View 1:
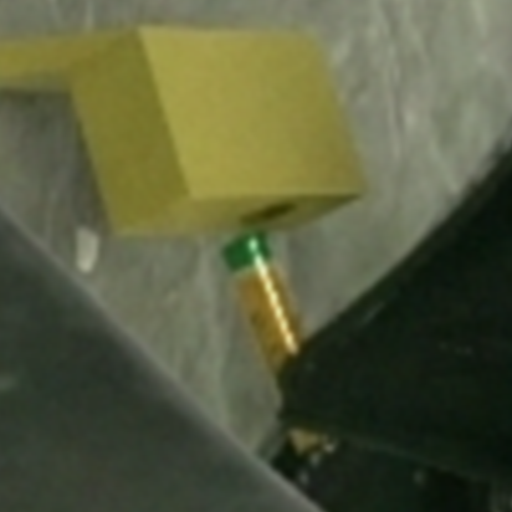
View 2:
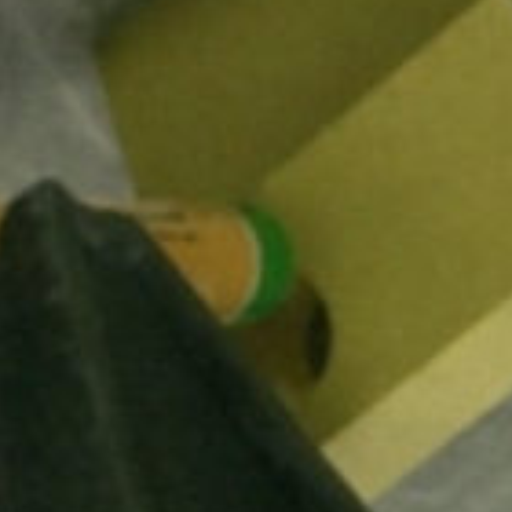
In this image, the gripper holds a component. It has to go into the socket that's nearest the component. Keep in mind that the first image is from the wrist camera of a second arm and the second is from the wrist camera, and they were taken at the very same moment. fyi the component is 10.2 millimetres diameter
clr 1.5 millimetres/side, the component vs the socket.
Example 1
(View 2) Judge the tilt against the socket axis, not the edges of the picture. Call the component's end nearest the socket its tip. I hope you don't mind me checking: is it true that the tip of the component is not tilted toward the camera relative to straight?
No

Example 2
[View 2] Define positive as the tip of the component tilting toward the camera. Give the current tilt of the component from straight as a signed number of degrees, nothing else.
7.2

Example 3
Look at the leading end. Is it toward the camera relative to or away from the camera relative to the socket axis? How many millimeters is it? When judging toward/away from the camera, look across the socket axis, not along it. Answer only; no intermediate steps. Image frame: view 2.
0 mm

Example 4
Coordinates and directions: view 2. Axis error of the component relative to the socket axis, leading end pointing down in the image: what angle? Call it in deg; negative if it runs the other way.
-4.8

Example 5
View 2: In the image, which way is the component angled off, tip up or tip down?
Tip up
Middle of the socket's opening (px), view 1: (266, 214)
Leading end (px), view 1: (239, 234)
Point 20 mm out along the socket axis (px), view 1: (296, 310)
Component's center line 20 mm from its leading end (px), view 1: (278, 330)
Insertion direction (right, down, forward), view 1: [-0.25, -0.86, 0.44]
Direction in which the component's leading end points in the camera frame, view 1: [-0.34, -0.88, 0.32]
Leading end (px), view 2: (250, 261)
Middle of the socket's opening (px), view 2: (259, 336)
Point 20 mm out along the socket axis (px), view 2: (154, 331)
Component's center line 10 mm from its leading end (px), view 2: (186, 263)
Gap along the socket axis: 2 mm
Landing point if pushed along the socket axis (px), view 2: (262, 262)
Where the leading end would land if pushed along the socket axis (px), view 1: (236, 223)
